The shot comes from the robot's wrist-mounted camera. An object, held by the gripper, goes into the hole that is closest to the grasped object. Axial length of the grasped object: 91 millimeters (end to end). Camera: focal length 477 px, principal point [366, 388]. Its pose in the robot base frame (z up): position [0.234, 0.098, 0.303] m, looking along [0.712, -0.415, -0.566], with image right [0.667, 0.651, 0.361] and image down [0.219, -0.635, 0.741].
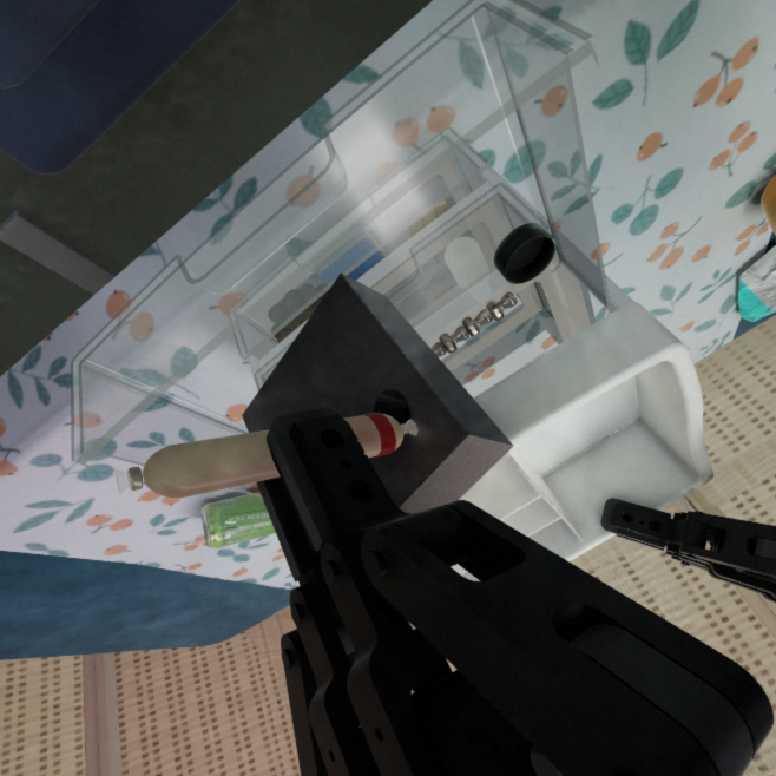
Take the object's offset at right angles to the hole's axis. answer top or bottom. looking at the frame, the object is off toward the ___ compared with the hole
bottom

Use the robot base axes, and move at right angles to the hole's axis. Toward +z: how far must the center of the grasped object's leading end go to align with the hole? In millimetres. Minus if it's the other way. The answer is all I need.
-10.8

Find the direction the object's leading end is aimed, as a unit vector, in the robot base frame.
[0.93, 0.36, -0.09]

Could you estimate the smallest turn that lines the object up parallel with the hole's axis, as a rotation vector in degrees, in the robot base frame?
[0, -5, -20]

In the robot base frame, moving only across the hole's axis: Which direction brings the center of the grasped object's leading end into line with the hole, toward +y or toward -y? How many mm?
5.6 mm -y

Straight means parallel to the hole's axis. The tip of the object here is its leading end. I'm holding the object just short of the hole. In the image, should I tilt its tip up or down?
Down

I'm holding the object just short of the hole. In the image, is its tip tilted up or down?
Up

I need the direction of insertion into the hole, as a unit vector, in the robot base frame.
[1.00, 0.03, 0.00]

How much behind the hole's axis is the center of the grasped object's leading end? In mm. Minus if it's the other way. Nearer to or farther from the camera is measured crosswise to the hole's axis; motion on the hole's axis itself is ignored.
-11.9

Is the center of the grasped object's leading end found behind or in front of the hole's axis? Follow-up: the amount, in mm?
11.9 mm in front

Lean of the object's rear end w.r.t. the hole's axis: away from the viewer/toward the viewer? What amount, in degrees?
9° away

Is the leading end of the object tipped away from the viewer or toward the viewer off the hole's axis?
Toward
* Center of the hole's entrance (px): [391, 413]
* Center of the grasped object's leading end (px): [412, 427]
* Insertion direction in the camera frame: [0.68, 0.20, 0.70]
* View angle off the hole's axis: 42°

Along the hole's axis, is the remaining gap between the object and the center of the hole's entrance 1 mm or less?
Yes
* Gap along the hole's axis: 1.0 mm
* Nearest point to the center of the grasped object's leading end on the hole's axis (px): [389, 413]
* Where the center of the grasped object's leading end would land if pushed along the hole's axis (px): [414, 427]
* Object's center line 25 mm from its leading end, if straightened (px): [362, 415]
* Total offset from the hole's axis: 12.2 mm
